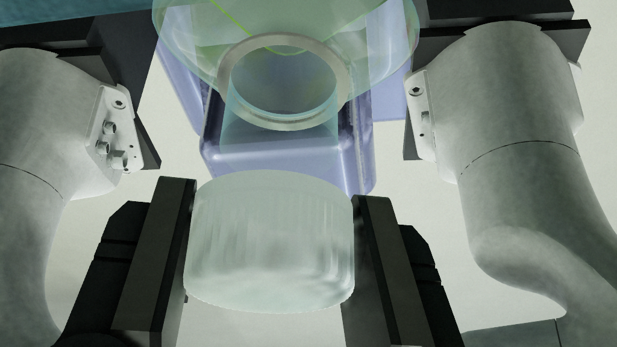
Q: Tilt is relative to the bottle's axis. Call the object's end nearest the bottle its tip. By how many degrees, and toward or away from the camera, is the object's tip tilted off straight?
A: 7 degrees, toward the camera.
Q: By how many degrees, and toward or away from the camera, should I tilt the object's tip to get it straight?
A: 7 degrees, away from the camera.
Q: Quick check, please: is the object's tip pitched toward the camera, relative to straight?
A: Yes
